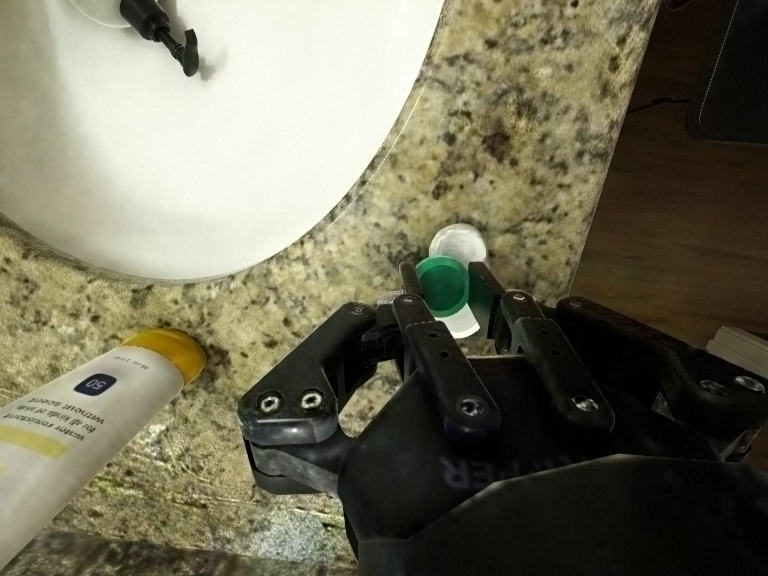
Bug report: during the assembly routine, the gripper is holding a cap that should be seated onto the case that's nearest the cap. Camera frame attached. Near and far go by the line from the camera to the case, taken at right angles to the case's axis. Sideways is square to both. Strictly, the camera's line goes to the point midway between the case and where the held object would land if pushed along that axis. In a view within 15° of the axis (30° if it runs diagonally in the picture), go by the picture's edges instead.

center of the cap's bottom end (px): [437, 284]
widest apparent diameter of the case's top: 51 px
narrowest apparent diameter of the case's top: 48 px
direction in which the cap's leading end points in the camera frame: [-0.04, -0.21, 0.98]
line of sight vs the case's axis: 16.2°
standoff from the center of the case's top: 9.3 mm
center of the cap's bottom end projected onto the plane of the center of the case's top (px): [435, 279]
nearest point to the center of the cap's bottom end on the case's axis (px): [463, 259]
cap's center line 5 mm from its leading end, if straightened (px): [438, 287]
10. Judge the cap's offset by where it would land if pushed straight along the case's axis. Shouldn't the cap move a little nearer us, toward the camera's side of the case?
Yes
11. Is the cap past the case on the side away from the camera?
Yes
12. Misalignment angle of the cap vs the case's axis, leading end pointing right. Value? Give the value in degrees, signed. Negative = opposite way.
-7.0
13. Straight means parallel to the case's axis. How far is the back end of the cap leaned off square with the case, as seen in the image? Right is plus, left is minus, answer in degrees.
7.0°
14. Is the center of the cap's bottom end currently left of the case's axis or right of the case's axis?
left
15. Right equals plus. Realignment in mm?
17.5 mm
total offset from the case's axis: 18.5 mm
